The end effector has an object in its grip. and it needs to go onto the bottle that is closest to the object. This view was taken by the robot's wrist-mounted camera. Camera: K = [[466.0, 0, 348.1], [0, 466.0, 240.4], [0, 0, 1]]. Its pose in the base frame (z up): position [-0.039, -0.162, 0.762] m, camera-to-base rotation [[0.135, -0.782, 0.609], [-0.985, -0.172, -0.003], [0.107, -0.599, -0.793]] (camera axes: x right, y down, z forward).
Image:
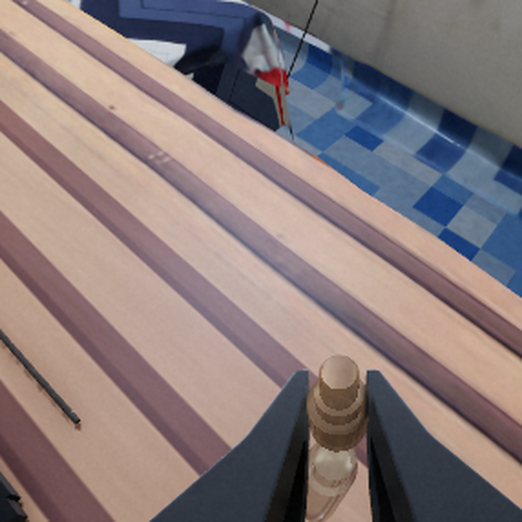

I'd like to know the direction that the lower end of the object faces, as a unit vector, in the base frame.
[-0.01, -0.09, -1.00]
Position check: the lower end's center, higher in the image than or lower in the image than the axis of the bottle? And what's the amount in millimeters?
higher, 6.7 mm
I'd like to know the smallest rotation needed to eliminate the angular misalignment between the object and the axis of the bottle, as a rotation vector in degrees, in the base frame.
[5, -1, 0]
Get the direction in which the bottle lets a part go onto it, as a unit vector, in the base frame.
[0.00, 0.00, -1.00]
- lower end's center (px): (338, 421)
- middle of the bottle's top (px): (334, 456)
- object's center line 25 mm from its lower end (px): (338, 380)
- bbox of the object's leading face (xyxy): [309, 392, 367, 451]
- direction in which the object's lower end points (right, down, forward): [-0.02, 0.62, 0.78]
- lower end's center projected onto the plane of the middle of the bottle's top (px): (336, 427)
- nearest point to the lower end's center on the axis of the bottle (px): (336, 450)
